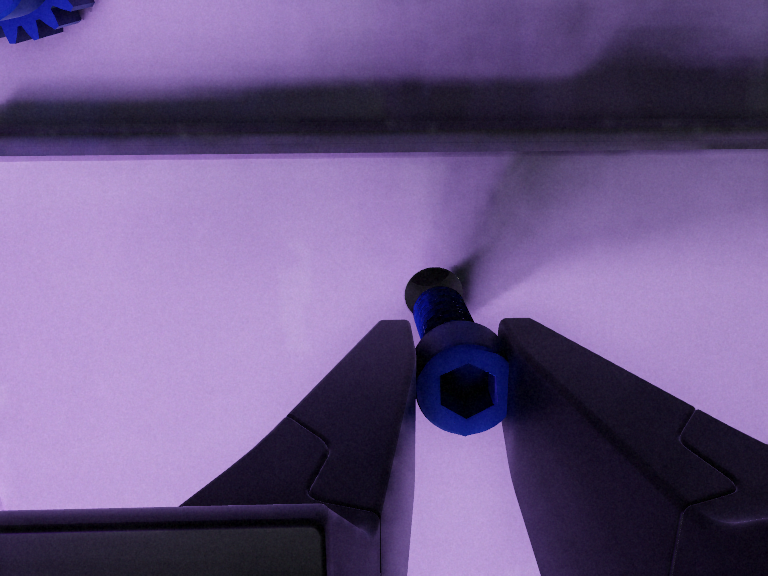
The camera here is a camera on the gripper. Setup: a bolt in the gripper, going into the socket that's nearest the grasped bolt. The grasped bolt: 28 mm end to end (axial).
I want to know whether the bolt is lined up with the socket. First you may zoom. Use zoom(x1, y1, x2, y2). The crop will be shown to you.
zoom(330, 210, 560, 440)
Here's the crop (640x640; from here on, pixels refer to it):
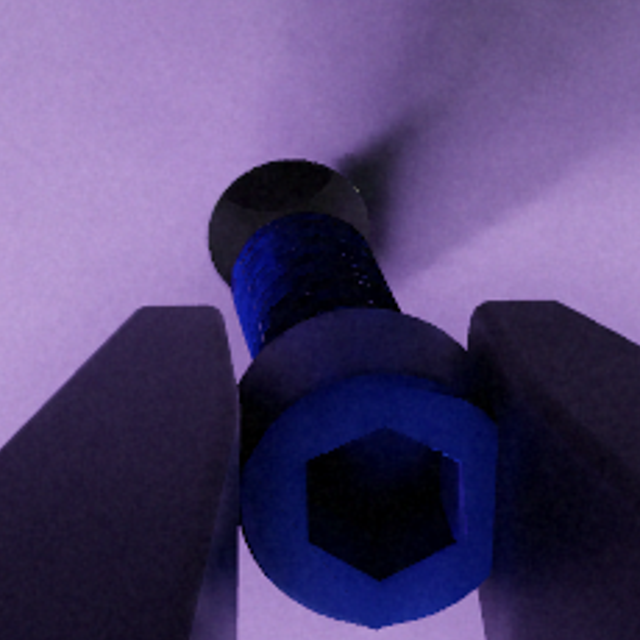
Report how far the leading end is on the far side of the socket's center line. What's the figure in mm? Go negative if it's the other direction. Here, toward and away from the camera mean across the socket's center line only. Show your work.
Leading end at [303, 277], socket at [289, 235]
Gap along the axis ≈ 1.2 mm
Pushed straight in, it lands at [301, 268]
Its miss has a component of 35.1 px to the far side
Scale that way ≈ 16.05 px/mm
Offset = 35.1 / 16.05 = 2.2 mm
=> 2.2
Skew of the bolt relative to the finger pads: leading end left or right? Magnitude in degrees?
0 degrees
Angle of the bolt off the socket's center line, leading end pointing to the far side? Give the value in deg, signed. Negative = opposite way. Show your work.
If it were straight, the bolt would be seen about 25° from end-on
It's seen about 22° from end-on
Its rear end leans 25 - 22 = 3° to the near side, so its leading end points to the far side
=> 3
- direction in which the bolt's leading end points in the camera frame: [-0.02, -0.33, 0.94]
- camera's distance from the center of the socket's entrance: 12.7 cm
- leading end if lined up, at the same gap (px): [290, 244]
